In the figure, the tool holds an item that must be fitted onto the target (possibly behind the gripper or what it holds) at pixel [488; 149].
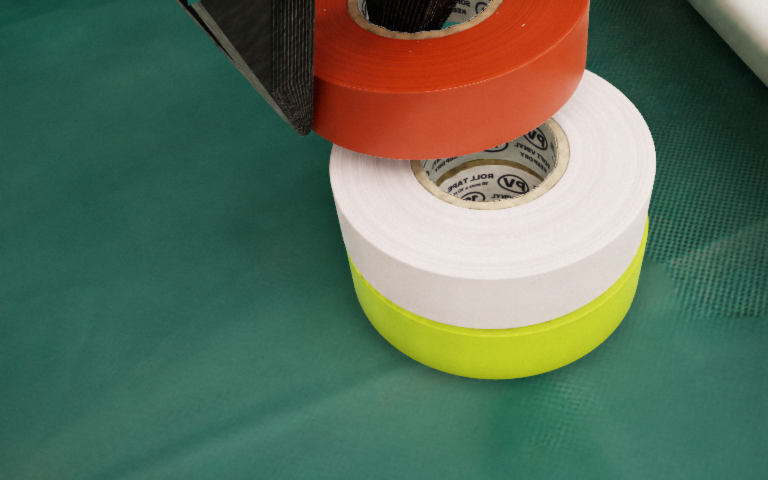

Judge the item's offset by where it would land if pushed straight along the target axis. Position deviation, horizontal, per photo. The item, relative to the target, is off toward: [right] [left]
Left
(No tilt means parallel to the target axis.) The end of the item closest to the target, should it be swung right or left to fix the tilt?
It should be swung left.
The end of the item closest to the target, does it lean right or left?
It leans right.
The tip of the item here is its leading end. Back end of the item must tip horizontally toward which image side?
Right
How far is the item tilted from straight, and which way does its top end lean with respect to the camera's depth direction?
2 degrees, top end away from the camera
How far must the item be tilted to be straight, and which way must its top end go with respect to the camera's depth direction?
2 degrees, top end toward the camera
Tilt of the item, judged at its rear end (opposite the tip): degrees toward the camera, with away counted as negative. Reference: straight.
-2°
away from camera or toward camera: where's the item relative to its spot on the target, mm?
away from camera, 27 mm
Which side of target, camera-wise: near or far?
Far.
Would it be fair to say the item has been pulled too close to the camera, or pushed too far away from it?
pushed
